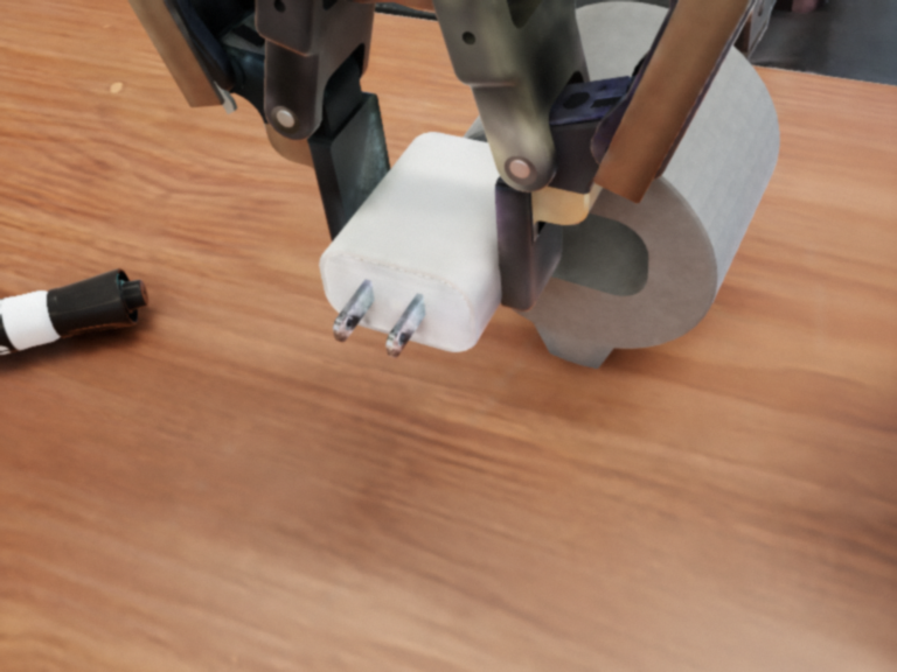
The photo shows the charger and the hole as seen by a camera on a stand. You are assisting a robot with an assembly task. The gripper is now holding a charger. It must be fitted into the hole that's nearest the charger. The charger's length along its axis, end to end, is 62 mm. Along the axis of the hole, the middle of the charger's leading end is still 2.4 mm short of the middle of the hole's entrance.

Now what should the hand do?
Swing the charger's back end 6° farther from the camera, pivoting on its leading end. Shift the charger 27.6 mm right and 6.4 mm farther from the camera. Then slide it straight in.
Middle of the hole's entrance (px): (569, 246)
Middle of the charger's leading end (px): (482, 179)
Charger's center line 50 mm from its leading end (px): (390, 311)
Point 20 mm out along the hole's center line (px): (537, 301)
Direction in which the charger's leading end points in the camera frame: [0.42, -0.67, 0.61]
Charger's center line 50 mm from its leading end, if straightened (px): (382, 321)
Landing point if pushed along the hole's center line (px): (486, 173)
